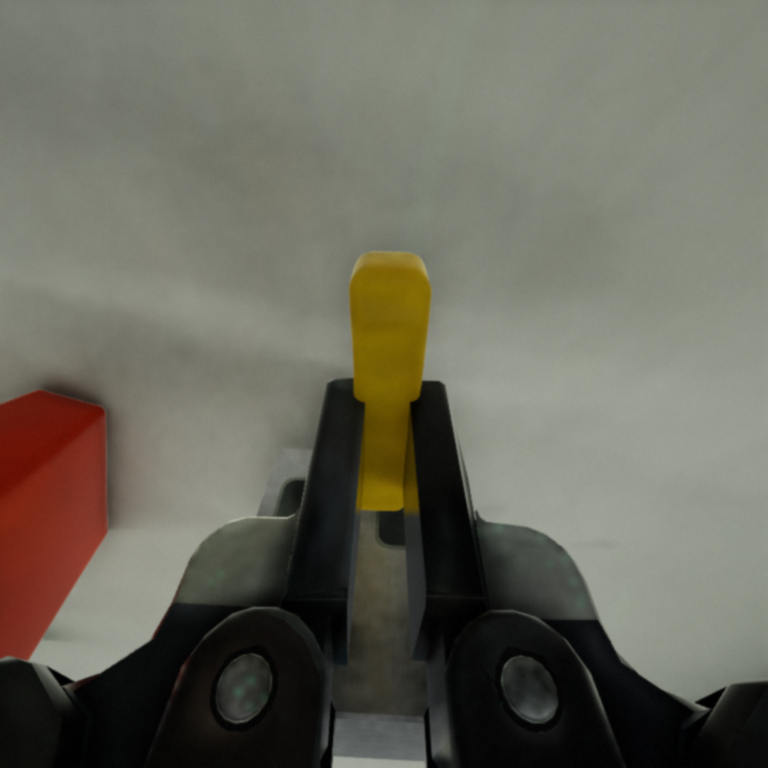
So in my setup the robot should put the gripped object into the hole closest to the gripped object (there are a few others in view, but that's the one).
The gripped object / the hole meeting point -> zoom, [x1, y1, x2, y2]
[240, 320, 520, 600]
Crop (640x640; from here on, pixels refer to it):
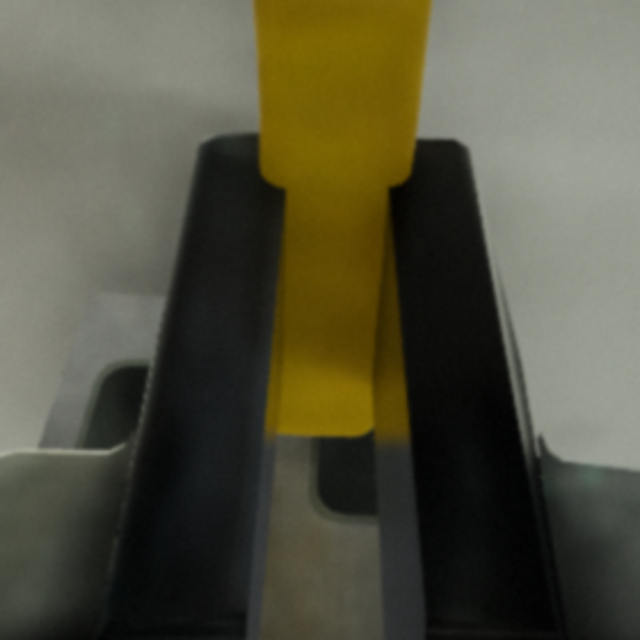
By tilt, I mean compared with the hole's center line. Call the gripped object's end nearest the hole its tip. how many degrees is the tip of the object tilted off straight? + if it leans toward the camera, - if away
+2°
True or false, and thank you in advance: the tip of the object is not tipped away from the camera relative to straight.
True
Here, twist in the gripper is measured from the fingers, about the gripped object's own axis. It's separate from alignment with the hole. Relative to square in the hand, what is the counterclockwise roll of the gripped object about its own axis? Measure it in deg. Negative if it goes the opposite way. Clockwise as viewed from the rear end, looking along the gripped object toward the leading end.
-2
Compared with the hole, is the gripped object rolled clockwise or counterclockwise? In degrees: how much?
0 degrees
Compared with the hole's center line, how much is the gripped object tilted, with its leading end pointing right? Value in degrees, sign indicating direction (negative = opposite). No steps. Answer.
1
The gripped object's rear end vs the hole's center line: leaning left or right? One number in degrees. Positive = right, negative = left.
-1
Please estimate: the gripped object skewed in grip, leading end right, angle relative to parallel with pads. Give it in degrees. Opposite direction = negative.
0
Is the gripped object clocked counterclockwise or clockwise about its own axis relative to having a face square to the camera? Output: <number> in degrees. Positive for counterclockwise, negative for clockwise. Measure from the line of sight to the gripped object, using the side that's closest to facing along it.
-1
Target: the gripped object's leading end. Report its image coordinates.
(321, 394)
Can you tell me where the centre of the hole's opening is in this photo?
(388, 443)
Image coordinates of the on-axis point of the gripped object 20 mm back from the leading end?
(326, 246)
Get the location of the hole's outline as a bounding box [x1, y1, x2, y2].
[315, 375, 464, 521]
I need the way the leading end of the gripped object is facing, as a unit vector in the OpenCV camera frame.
[-0.03, 0.80, 0.59]
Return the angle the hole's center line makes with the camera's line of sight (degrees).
32
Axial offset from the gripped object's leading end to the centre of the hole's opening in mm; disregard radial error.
8.2 mm
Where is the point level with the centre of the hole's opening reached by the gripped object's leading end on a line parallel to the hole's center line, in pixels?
(318, 440)
